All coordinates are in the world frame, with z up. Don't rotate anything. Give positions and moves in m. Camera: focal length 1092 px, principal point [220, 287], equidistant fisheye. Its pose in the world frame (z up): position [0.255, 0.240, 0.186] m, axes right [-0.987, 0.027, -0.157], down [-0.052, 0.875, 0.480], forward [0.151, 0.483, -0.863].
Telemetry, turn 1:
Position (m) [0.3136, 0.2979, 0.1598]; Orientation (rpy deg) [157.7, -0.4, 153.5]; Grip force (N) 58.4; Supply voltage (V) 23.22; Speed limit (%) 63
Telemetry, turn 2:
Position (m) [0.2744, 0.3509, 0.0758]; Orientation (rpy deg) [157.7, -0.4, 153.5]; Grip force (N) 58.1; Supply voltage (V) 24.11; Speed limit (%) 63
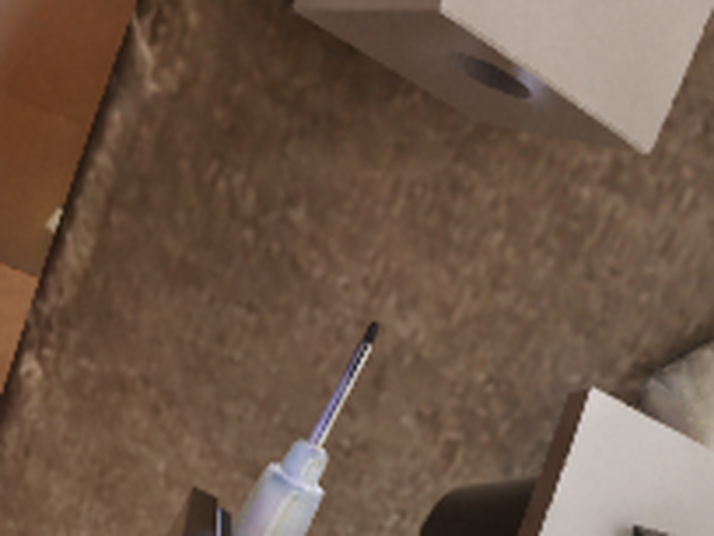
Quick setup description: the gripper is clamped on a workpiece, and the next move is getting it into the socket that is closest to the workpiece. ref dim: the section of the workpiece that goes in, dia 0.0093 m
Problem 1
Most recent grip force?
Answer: 58.1 N
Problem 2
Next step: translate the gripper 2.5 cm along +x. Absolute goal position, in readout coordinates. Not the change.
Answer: [0.2994, 0.3509, 0.0758]
